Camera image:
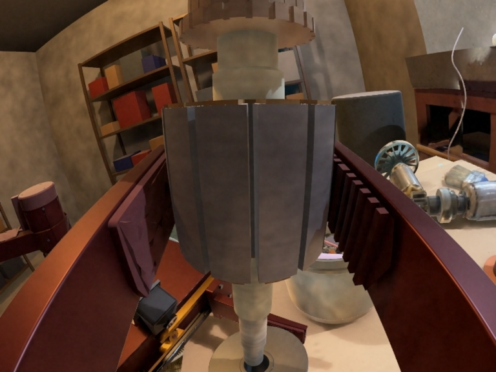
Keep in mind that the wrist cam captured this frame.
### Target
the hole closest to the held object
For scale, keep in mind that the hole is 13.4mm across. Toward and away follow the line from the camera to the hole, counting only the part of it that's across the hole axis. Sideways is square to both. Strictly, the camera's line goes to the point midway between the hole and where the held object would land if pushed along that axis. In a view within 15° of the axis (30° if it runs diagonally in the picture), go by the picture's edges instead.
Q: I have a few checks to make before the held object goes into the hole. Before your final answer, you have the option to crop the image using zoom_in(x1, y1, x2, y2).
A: zoom_in(200, 272, 300, 372)
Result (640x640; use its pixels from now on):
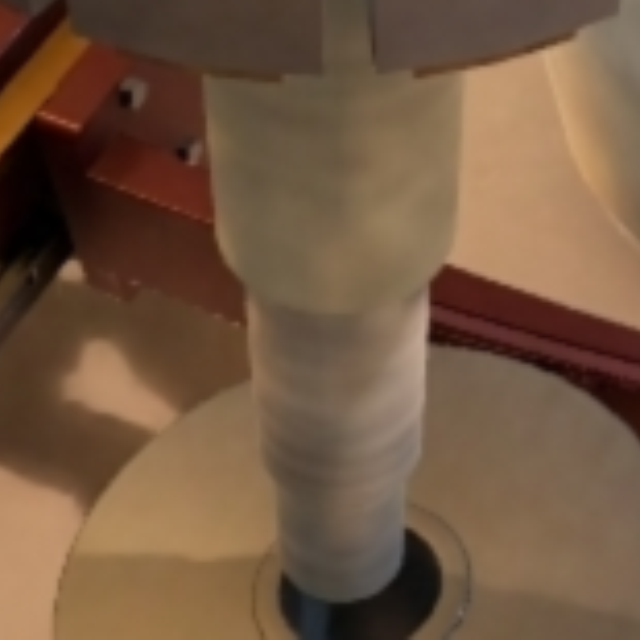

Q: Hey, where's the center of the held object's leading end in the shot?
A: [341, 557]

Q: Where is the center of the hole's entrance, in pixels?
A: [359, 585]

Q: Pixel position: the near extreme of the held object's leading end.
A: [363, 603]

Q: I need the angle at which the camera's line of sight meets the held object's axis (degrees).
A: 29°

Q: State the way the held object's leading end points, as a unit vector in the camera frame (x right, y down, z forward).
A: [0.02, 0.94, 0.35]

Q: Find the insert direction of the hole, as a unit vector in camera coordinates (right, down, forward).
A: [0.23, 0.91, 0.34]

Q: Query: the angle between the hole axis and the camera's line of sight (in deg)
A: 30°

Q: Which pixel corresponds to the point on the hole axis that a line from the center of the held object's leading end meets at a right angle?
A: [345, 556]

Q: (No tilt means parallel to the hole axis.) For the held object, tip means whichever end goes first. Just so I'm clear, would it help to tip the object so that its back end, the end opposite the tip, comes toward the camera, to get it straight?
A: No

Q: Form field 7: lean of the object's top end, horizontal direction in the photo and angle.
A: Right, 11°
